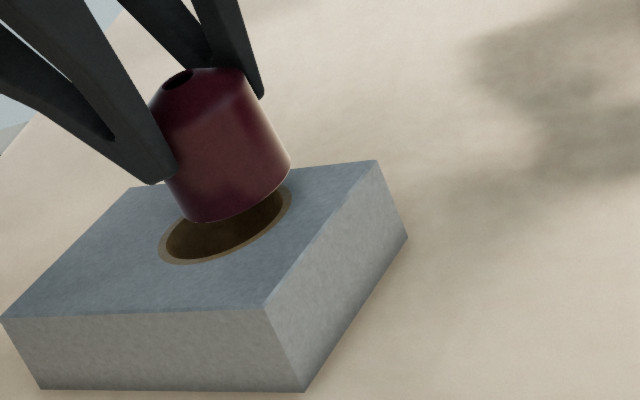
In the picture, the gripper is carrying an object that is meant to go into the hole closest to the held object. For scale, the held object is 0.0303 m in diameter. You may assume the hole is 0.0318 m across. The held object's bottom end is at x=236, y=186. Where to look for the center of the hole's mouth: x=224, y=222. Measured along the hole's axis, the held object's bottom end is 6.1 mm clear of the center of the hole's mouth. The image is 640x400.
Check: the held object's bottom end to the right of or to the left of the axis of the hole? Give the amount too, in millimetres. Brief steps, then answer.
Lower end at x=236, y=186, hole at x=224, y=222
Gap along the axis ≈ 6.1 mm
Pushed straight in, it lands at x=246, y=206
Its miss has a component of 26.4 px to the right
Scale that way ≈ 3.99 px/mm
Offset = 26.4 / 3.99 = 6.6 mm
Answer: Right, 6.6 mm
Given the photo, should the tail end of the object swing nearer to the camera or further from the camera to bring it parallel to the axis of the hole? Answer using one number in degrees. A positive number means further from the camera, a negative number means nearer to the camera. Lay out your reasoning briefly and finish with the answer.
If it were straight, the object would be seen about 67° from end-on
It's seen about 66° from end-on
Its tail end leans 67 - 66 = 1° nearer to the camera, so its lower end points further from the camera
Answer: 1
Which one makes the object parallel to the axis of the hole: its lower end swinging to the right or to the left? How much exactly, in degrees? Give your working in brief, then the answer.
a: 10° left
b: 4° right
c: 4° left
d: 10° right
Lower end at x=236, y=186
30 mm back along its center line: x=181, y=86
If it were straight, that would be at x=187, y=81
The difference has a component of 8.0 px to the left
At about 4.18 px/mm, that's 8.0 / 4.18 = 1.9 mm
Its tail end leans asin(1.9 / 30) = 4° that way, so its lower end points to the right
Answer: c
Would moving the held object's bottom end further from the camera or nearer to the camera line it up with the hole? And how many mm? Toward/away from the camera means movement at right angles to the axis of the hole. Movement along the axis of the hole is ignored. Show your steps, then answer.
Lower end at x=236, y=186, hole at x=224, y=222
Gap along the axis ≈ 6.1 mm
Pushed straight in, it lands at x=246, y=206
Its miss has a component of 4.8 px further from the camera
Scale that way ≈ 1.6 px/mm
Offset = 4.8 / 1.6 = 3.0 mm
Answer: Nearer, 3.0 mm
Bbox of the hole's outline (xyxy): [166, 187, 283, 259]
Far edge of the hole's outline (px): x=214, y=199
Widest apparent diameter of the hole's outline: 128 px
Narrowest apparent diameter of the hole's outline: 51 px
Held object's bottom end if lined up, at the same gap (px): x=214, y=202
